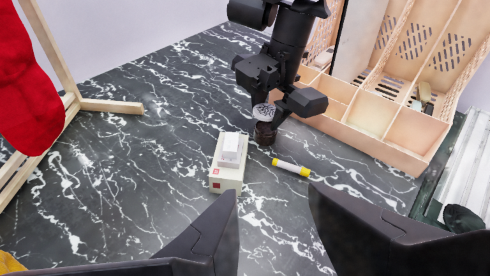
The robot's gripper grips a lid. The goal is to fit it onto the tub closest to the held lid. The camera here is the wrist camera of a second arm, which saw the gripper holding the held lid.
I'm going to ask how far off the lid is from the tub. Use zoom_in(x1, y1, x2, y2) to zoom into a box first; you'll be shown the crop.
zoom_in(200, 70, 300, 170)
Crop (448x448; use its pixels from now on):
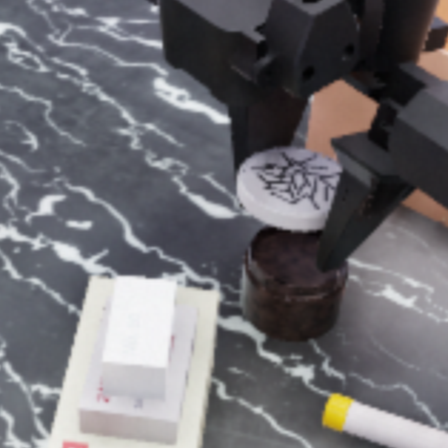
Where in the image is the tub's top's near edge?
(293, 286)
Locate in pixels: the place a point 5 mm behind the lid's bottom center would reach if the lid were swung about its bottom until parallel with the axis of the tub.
(295, 186)
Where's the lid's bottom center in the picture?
(294, 196)
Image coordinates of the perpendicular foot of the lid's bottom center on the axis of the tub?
(305, 203)
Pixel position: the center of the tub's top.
(298, 252)
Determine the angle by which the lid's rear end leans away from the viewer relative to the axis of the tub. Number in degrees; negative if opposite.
5
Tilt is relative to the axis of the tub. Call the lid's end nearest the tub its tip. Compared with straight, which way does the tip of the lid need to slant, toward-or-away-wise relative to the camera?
Away from the camera
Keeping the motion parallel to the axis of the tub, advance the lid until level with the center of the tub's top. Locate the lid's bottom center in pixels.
(287, 244)
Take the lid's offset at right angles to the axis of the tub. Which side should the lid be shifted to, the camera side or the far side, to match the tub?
The camera side, 4 mm.
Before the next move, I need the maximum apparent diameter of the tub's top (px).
97 px
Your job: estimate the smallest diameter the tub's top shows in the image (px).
66 px
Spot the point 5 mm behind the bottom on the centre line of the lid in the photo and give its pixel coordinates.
(295, 186)
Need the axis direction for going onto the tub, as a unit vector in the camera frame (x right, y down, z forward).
[-0.05, 0.70, 0.71]
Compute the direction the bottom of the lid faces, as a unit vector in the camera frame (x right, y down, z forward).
[-0.08, 0.75, 0.66]
